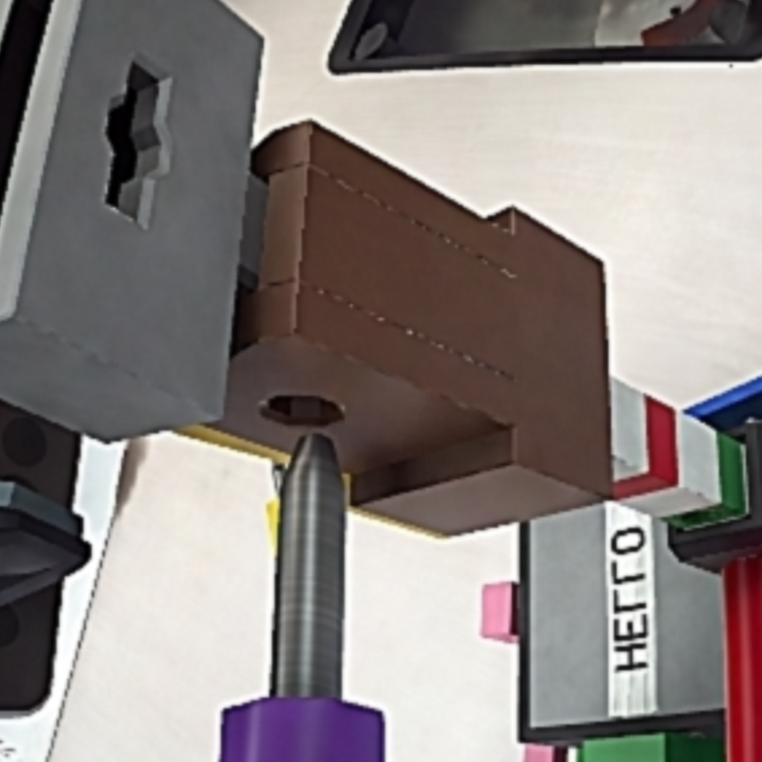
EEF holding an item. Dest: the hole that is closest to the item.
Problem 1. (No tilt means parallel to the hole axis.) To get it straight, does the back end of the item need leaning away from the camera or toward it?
Away from the camera
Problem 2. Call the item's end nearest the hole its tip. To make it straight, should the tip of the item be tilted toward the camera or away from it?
The tip should be tilted 9° toward the camera.
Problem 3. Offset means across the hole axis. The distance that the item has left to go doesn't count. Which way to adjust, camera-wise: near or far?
Near.
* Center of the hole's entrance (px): [301, 410]
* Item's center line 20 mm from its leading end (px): [308, 619]
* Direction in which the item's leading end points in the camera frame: [0.00, -0.85, 0.52]
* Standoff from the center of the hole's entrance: 3 mm
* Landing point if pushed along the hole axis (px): [316, 417]
